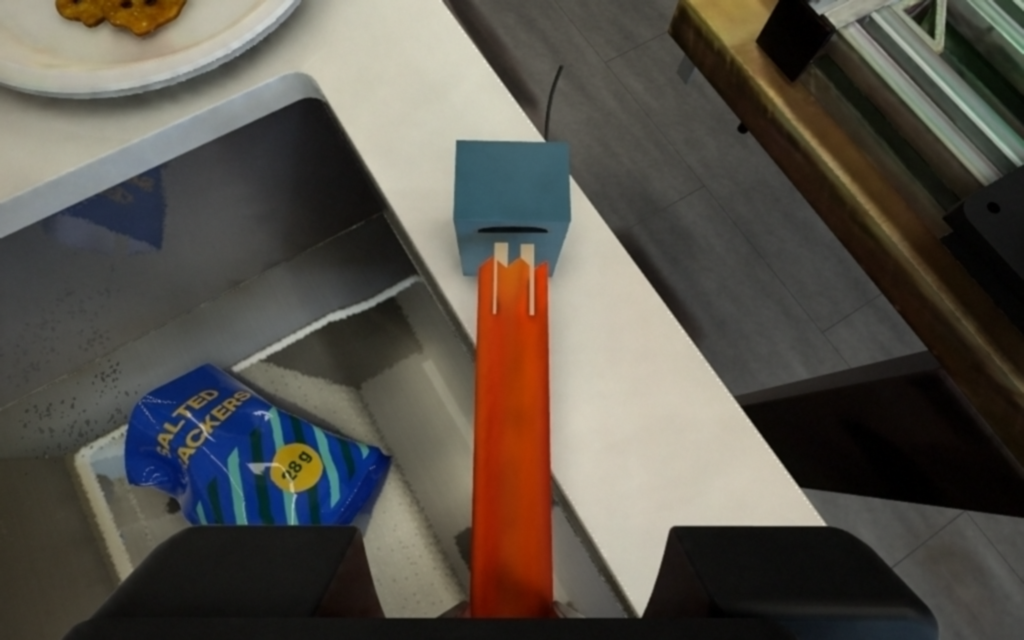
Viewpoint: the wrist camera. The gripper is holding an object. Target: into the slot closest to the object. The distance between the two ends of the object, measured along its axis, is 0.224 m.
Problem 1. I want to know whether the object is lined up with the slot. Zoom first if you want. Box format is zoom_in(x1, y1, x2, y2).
zoom_in(330, 180, 710, 560)
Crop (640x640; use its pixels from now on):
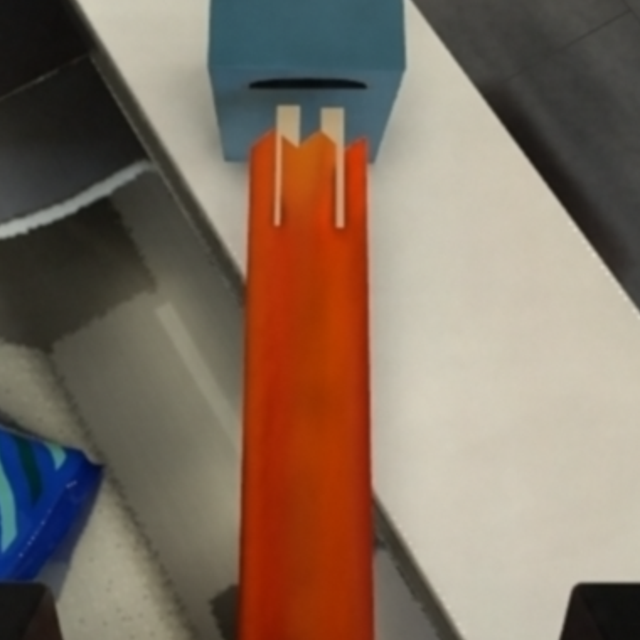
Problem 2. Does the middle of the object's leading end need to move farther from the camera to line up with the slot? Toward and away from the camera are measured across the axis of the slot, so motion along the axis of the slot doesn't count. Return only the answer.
no
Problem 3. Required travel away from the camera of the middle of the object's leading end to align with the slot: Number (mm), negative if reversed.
-1.5
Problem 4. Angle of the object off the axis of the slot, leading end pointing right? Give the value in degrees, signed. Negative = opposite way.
0.5
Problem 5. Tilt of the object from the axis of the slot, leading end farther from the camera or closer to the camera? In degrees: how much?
closer, 0.2°
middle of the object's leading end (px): (310, 108)
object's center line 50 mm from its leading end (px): (308, 331)
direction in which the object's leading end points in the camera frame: [0.01, -0.96, 0.27]
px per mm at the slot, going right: 4.5
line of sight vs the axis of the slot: 63.1°
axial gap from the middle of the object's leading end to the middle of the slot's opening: 5.5 mm
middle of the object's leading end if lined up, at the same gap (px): (307, 105)
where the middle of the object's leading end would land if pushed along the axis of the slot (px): (310, 86)
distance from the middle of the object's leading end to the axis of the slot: 1.6 mm
